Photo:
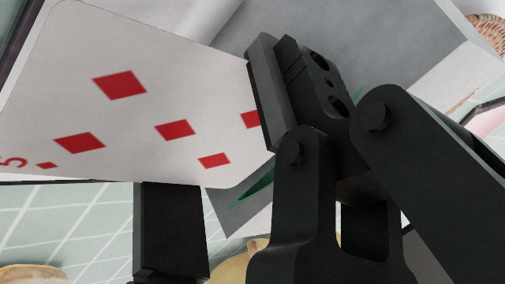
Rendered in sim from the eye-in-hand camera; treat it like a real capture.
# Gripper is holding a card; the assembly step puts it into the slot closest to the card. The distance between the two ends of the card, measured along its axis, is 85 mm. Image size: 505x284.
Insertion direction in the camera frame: [0.67, 0.04, 0.74]
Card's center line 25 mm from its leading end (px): (223, 136)
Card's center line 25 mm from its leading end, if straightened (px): (226, 144)
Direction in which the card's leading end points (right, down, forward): [0.71, 0.13, 0.69]
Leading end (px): (279, 146)
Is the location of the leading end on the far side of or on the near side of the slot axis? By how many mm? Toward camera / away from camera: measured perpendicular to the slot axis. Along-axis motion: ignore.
0.6 mm to the far side
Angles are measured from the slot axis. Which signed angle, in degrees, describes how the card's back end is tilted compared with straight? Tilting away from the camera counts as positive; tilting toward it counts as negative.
+4°
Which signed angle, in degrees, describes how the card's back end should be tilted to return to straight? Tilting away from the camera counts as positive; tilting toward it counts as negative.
-4°
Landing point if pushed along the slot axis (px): (289, 147)
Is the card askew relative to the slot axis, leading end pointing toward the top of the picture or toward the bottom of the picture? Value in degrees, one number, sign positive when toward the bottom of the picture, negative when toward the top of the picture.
5
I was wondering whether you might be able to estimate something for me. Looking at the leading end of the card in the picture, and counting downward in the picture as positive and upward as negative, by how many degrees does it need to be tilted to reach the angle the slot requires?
-5°
